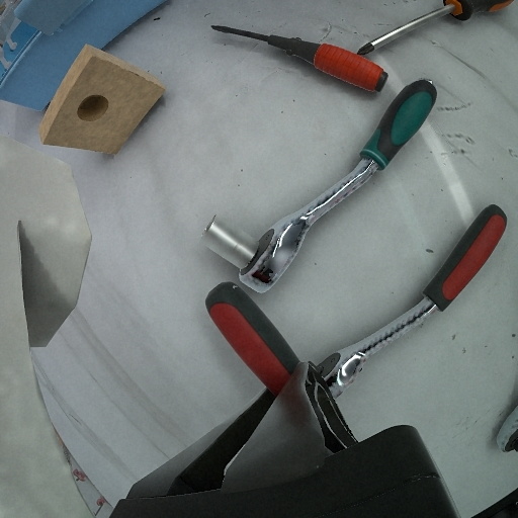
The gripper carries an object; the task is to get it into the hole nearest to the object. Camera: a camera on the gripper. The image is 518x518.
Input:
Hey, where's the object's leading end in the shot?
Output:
(215, 287)
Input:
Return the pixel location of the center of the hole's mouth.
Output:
(93, 108)
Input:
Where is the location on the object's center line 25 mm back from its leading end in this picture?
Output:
(251, 336)
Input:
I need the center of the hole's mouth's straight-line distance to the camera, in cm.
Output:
18.0 cm
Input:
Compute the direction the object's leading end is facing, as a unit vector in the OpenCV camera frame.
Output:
[-0.59, -0.80, 0.08]
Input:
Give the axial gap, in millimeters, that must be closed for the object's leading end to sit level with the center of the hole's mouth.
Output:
130.6 mm
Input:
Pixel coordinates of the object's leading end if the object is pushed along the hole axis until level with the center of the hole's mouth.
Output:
(102, 102)
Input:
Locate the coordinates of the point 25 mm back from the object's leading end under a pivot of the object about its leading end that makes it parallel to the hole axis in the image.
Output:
(250, 336)
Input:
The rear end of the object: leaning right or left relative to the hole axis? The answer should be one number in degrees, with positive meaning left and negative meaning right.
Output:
-1
